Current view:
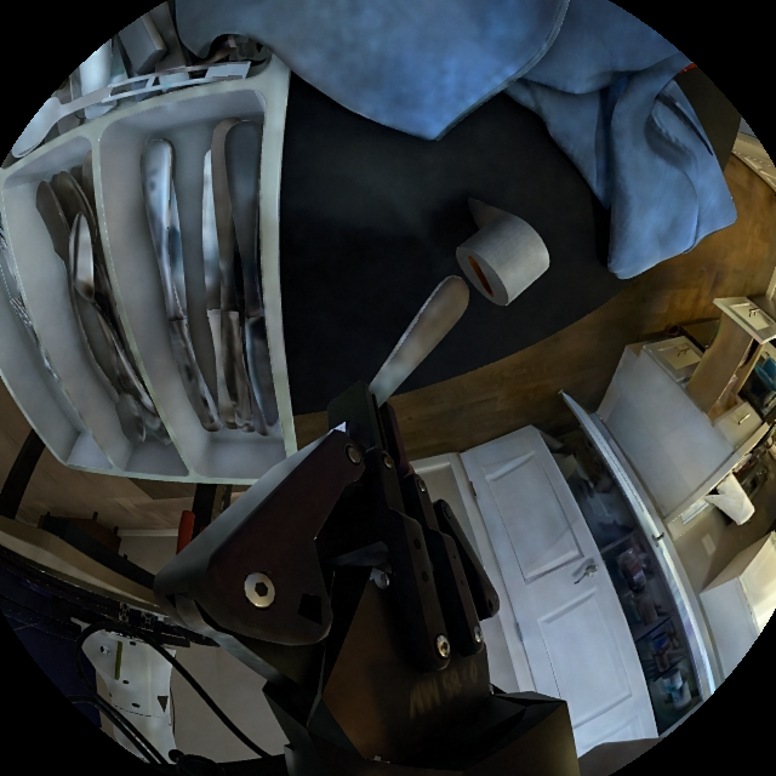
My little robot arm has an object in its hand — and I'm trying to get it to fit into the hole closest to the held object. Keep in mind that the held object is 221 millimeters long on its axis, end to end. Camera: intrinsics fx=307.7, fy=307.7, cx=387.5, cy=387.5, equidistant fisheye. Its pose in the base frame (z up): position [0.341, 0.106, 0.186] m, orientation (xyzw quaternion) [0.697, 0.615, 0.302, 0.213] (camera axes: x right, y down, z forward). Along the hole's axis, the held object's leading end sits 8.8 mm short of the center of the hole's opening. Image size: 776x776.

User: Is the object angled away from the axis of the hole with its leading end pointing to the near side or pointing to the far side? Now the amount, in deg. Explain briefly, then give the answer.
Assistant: If it were straight, the object would be seen about 73° from end-on
It's seen about 59° from end-on
Its rear end leans 73 - 59 = 14° to the near side, so its leading end points to the far side
So: Far side, 14°

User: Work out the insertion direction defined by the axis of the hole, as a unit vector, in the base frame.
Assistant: [-0.50, 0.83, -0.24]

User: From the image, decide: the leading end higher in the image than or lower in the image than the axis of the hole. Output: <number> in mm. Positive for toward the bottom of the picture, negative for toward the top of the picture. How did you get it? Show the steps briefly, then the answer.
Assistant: Leading end at (464, 282), hole at (481, 277)
Gap along the axis ≈ 8.8 mm
Pushed straight in, it lands at (477, 272)
Its miss has a component of 6.3 px toward the top of the picture
Scale that way ≈ 2.06 px/mm
Offset = 6.3 / 2.06 = 3.1 mm
So: -3.1

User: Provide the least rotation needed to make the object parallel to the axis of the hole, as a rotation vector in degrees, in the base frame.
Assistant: [15, 9, 0]

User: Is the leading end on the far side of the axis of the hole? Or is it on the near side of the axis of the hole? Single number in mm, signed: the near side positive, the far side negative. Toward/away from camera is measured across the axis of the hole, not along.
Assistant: +0.2
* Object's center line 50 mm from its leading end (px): (402, 361)
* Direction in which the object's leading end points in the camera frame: [0.61, -0.78, 0.12]
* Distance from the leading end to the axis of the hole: 3.1 mm
